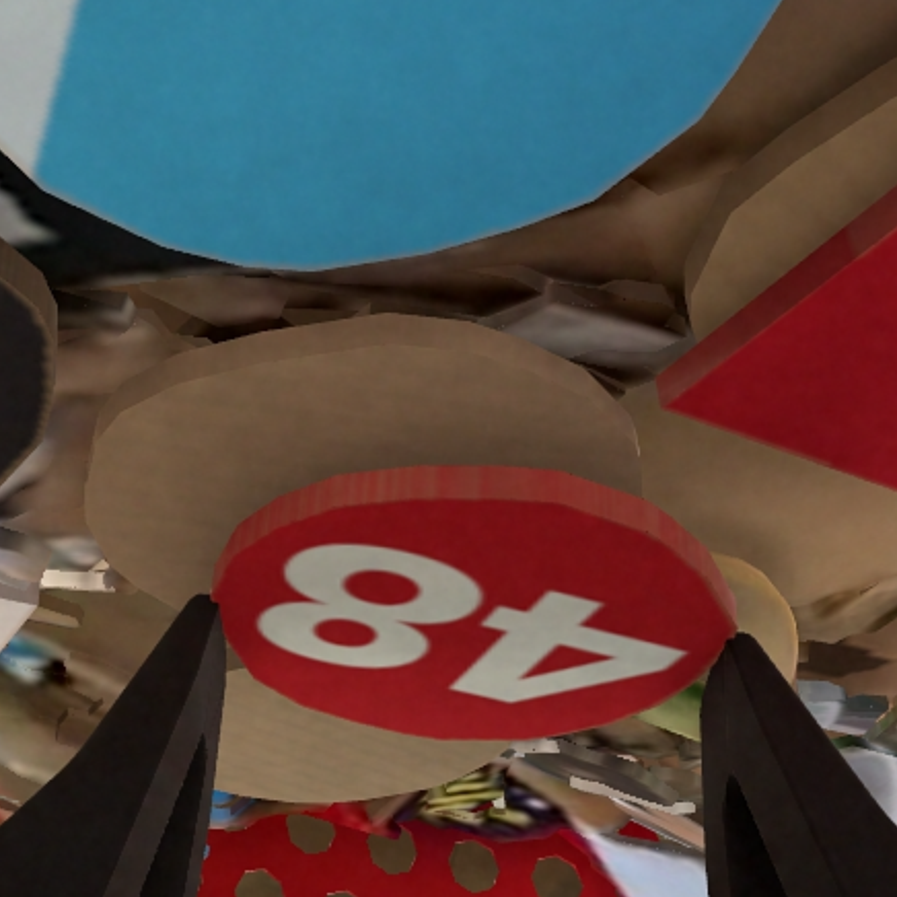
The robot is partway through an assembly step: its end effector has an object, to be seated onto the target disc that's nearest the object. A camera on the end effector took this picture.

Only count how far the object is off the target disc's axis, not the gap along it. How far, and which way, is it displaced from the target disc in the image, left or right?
11.6 mm right

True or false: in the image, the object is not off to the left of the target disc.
True

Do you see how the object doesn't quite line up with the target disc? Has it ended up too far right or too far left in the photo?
It's ended up too far right.

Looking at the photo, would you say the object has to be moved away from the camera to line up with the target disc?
No

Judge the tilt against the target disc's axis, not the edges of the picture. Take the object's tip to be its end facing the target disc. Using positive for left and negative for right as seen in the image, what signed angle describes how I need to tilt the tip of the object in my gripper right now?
6°

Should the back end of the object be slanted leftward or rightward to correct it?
It should be slanted rightward.
